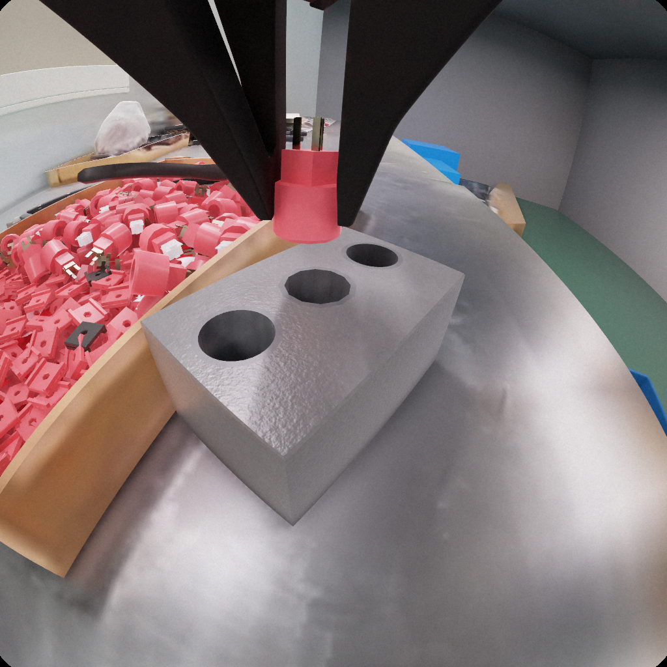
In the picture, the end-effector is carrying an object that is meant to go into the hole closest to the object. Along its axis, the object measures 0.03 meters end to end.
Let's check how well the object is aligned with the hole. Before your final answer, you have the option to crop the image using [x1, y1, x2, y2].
[160, 30, 440, 310]
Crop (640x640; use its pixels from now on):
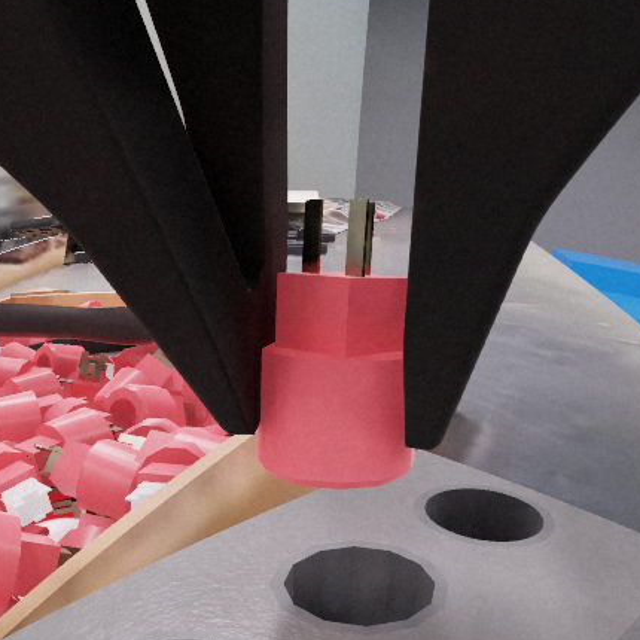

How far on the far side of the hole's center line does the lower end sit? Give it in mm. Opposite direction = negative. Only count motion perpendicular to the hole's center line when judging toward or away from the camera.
2

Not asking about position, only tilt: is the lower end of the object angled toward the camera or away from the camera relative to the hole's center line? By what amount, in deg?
5° toward

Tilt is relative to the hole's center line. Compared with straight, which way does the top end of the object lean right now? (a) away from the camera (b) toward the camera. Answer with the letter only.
a

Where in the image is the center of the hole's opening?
(360, 582)

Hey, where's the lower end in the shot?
(335, 466)

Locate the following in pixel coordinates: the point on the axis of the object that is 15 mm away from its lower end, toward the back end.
(341, 334)

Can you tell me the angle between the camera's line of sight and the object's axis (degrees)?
72

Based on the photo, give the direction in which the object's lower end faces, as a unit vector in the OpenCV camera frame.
[-0.07, 0.82, 0.57]

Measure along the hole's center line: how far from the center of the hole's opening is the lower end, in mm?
14 mm

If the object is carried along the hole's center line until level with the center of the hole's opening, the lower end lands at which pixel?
(331, 573)

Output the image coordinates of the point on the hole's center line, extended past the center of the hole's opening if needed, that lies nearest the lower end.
(366, 474)

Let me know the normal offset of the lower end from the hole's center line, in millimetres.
4
